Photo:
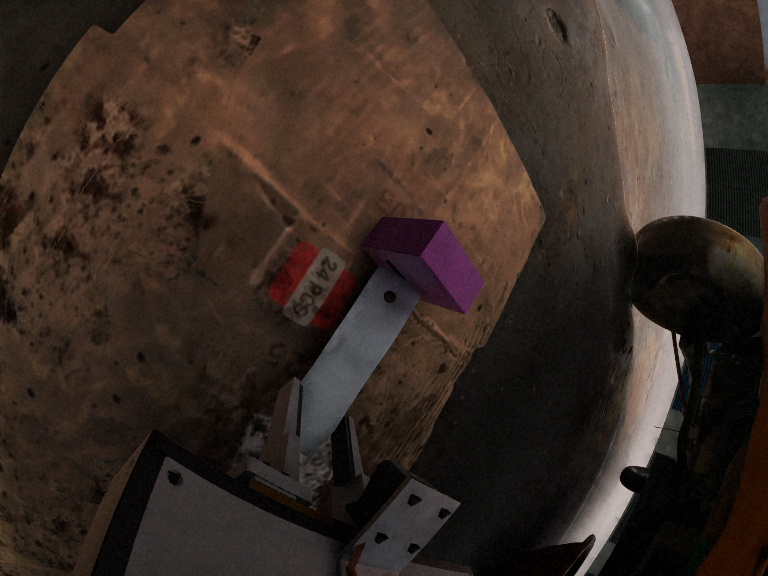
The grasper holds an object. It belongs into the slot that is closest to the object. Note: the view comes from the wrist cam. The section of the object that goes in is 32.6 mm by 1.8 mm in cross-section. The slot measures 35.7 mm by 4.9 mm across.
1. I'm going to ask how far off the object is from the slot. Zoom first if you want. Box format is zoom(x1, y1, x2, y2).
zoom(260, 200, 490, 430)
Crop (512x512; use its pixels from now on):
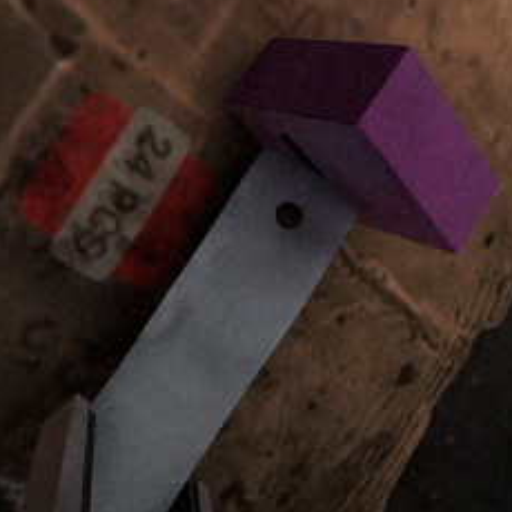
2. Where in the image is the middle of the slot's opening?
(317, 173)
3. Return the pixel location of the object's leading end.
(317, 174)
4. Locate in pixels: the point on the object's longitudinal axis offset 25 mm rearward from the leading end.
(270, 246)
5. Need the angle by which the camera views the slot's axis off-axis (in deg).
73
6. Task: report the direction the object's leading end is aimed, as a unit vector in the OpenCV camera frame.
[0.53, -0.78, 0.33]
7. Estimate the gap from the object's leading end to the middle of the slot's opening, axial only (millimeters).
1
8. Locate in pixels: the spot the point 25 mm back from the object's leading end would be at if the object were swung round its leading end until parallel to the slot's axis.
(267, 246)
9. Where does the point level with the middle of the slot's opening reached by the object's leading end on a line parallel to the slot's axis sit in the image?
(319, 171)
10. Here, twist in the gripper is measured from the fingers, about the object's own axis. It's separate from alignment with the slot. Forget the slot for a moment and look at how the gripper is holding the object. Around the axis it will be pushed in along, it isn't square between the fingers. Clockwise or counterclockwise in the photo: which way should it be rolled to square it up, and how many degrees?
clockwise, 19 degrees
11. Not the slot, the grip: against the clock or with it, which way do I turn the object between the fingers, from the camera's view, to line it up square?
with
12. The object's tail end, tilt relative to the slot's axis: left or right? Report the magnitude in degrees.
1° right
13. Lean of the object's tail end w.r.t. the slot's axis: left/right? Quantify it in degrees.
1° right
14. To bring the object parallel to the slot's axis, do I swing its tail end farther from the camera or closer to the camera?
farther
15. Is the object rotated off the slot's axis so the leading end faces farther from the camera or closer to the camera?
farther
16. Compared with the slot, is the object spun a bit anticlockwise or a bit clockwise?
anticlockwise
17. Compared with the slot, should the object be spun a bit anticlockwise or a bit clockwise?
clockwise
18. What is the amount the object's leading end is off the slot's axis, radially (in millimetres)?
2
